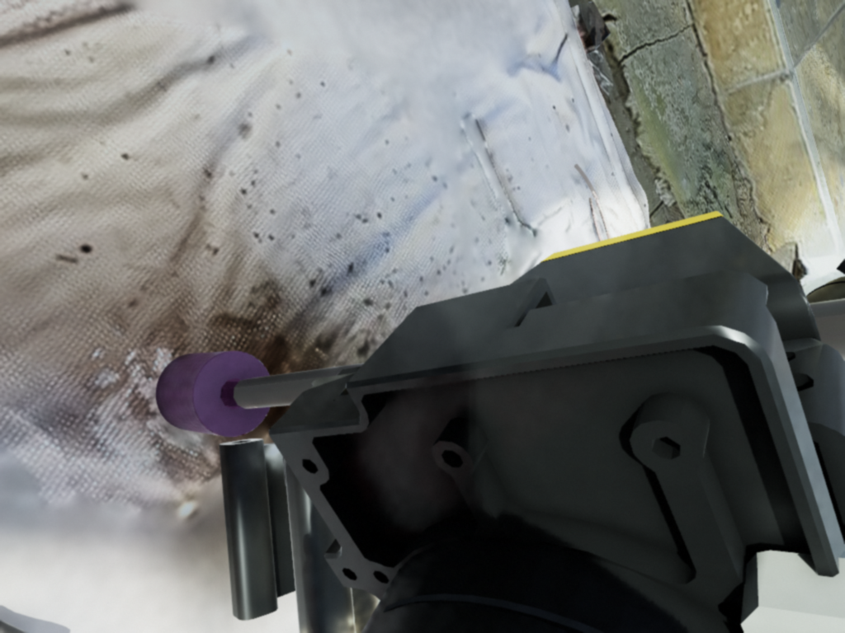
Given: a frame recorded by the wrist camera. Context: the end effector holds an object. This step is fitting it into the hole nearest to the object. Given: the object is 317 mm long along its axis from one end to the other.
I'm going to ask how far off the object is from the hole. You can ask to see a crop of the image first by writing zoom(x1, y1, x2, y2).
zoom(160, 310, 300, 450)
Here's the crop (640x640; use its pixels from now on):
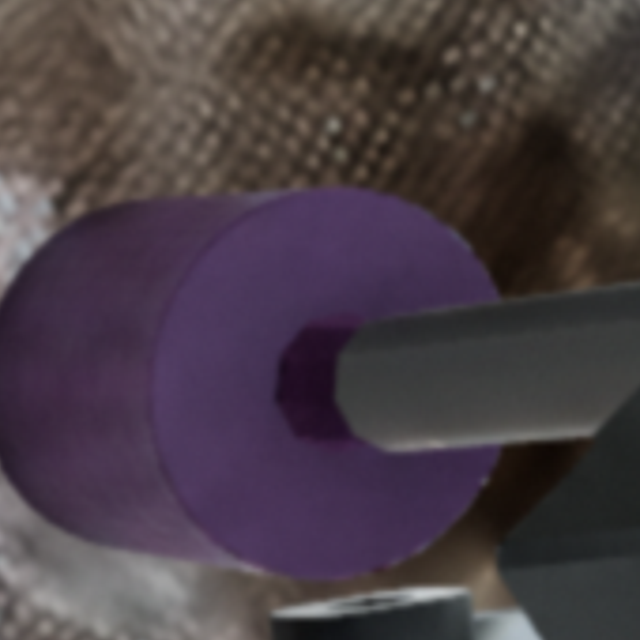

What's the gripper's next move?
Tilt the object's tail end 4 degrees down in the image and 6 degrees towards the camera, pivoting on its leading end. Shift the object 3 mm away from the camera. Then push it straight in.
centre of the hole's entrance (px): x=341, y=382
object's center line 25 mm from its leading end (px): x=555, y=367
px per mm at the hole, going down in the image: 11.0
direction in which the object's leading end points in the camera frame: [-0.74, 0.13, 0.65]
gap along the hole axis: 14 mm
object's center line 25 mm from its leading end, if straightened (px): x=525, y=389
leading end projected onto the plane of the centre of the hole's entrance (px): x=311, y=379
